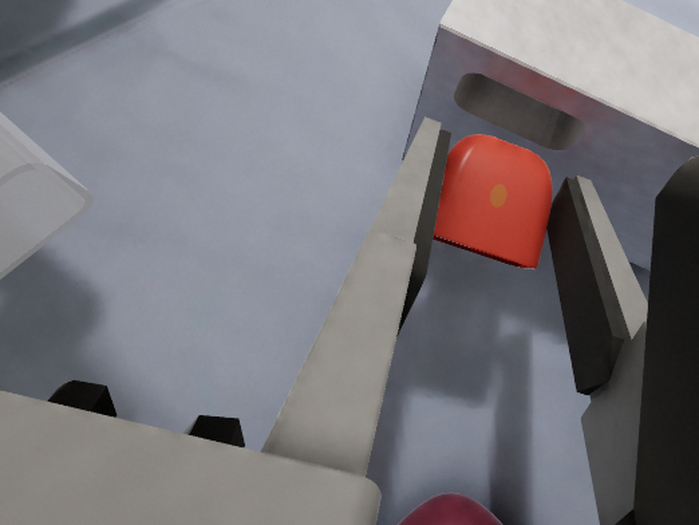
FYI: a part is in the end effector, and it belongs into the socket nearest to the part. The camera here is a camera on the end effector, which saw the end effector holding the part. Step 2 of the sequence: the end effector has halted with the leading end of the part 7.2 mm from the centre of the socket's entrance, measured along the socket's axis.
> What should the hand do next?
Swing the part's tail end 4° to the left and 9° nearer to the camera, pivoting on its leading end. Turn it 2° anticlockwise, as seen from its tail end. Move the part 4.4 mm nearer to the camera. Then guide it straight in.
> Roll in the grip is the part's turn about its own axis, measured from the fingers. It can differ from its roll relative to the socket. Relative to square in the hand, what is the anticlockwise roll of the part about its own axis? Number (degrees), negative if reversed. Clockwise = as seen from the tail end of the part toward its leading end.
+2
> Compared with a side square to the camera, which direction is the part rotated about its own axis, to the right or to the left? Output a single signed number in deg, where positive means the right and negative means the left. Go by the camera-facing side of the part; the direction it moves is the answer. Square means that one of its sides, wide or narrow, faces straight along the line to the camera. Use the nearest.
+12
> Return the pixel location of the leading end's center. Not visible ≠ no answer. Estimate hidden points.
[505, 145]
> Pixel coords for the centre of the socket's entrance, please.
[517, 114]
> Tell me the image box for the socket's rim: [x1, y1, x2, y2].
[449, 66, 593, 154]
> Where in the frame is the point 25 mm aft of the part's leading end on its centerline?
[475, 248]
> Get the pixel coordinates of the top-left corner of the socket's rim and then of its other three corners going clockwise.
[465, 66], [593, 125], [560, 154], [449, 104]
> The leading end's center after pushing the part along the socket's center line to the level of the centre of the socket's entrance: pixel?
[514, 122]
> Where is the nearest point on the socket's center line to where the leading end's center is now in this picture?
[508, 138]
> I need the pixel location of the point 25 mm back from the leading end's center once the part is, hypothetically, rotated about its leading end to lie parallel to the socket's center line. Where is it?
[468, 243]
